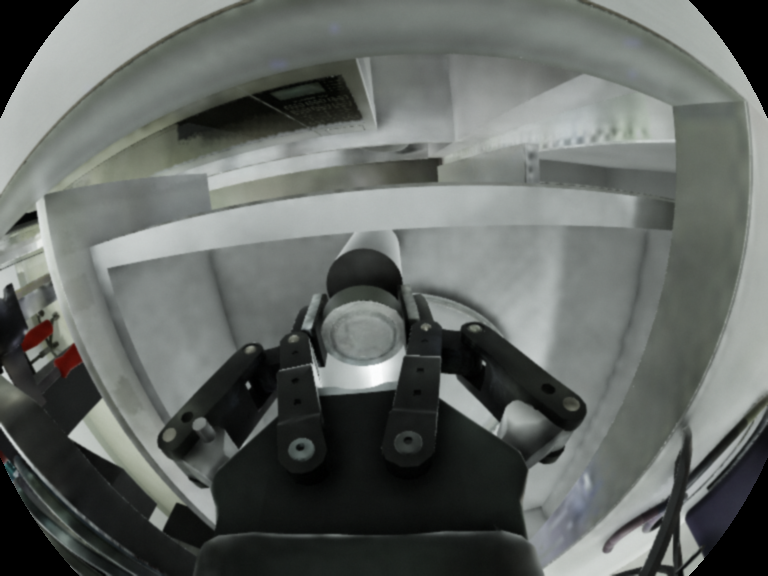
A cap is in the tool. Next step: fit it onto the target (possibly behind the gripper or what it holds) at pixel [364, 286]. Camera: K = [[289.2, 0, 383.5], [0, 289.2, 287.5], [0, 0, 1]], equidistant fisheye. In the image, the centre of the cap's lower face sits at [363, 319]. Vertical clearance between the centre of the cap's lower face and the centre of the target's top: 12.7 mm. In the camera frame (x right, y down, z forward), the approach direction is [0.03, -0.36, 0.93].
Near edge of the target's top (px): [372, 249]
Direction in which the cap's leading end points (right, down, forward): [-0.08, -0.54, 0.84]
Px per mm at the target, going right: 1.9
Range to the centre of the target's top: 15.0 cm
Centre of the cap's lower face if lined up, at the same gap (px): [361, 295]
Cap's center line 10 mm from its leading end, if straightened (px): [361, 329]
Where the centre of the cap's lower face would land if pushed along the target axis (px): [365, 308]
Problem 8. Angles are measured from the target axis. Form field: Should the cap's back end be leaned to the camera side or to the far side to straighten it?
The back end should be leaned 10.1° to the camera side.
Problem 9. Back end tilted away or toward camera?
away
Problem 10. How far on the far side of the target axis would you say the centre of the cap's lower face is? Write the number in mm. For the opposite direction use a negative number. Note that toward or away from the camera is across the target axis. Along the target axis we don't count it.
12.7
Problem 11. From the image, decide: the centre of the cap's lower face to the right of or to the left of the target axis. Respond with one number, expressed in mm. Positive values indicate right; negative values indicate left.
3.1
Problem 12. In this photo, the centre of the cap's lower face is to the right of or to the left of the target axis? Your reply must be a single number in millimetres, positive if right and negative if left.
3.1
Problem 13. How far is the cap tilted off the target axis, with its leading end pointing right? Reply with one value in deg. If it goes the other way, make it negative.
-8.4
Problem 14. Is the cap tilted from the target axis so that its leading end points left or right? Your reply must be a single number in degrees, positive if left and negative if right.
8.4
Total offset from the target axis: 13.0 mm
